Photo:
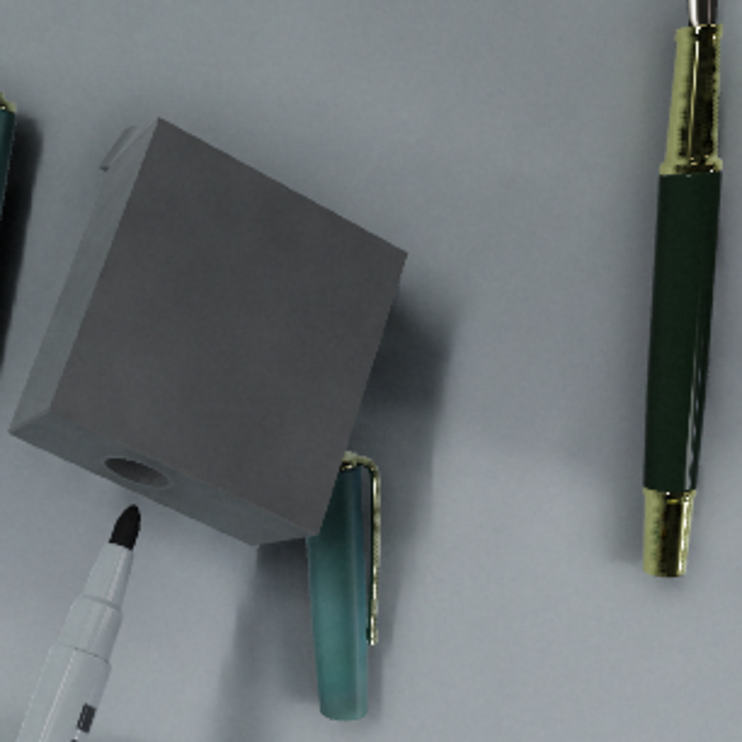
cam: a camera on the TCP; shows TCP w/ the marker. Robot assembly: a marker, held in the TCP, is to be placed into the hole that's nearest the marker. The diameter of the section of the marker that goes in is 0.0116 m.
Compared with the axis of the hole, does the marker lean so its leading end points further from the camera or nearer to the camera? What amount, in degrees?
further, 1°
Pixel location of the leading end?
[134, 505]
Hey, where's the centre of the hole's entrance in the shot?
[136, 472]
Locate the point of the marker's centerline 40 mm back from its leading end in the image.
[61, 714]
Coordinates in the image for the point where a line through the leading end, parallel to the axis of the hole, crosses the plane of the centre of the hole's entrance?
[145, 475]
